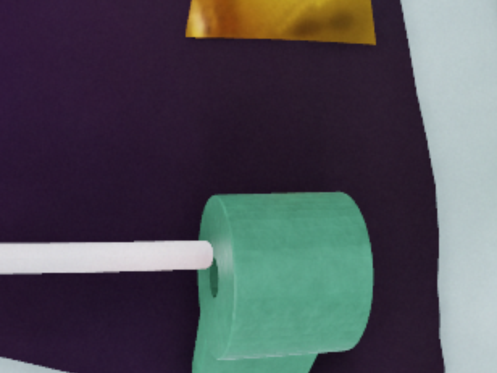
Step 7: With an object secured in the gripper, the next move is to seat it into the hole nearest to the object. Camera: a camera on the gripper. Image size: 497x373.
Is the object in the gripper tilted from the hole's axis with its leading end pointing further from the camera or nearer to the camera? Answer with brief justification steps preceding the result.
If it were straight, the object would be seen about 78° from end-on
It's seen about 69° from end-on
Its rear end leans 78 - 69 = 9° nearer to the camera, so its leading end points further from the camera
Answer: further
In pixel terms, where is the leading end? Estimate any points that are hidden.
(208, 254)
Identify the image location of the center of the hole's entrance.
(213, 277)
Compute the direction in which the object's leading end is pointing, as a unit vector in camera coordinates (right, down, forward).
[0.98, 0.01, 0.19]
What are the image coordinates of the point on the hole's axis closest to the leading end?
(210, 277)
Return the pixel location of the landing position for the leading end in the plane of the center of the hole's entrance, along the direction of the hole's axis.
(212, 254)
